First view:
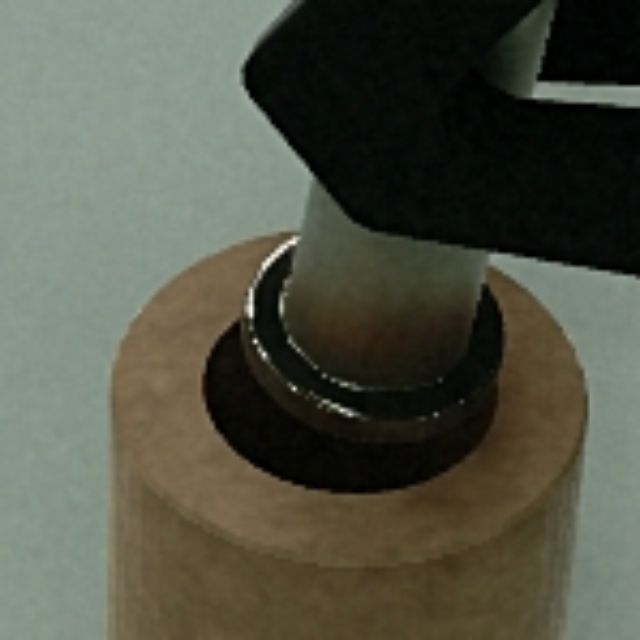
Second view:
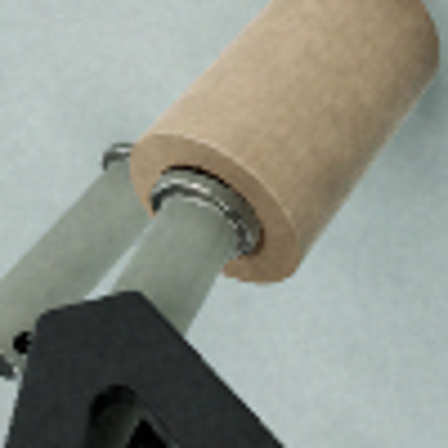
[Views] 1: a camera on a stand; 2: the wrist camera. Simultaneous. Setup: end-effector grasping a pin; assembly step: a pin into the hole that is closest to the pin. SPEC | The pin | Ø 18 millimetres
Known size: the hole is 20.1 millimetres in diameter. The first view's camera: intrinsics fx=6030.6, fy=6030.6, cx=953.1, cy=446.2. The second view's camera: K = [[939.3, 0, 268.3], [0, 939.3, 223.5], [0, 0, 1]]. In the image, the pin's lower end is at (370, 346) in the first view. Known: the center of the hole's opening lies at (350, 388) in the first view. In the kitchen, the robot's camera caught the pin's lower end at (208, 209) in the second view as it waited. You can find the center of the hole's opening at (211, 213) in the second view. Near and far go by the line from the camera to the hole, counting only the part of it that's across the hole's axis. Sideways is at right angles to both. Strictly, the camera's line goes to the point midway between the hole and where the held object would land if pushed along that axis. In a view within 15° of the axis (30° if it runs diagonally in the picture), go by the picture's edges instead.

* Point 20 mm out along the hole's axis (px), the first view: (363, 174)
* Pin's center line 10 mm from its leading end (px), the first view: (393, 251)
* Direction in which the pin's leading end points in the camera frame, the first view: [-0.23, 0.62, 0.75]
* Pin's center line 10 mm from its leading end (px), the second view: (179, 259)
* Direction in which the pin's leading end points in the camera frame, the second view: [0.40, -0.76, 0.51]
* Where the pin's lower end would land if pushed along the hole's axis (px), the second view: (213, 203)
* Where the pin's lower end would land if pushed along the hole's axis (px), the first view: (369, 360)

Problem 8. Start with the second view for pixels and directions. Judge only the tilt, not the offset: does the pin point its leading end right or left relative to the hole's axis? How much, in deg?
8° left

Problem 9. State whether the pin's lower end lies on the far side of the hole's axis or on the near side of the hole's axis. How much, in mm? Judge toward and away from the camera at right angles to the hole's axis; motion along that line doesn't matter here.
3 mm to the near side

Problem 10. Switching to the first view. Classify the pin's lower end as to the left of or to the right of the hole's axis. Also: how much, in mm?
1 mm right
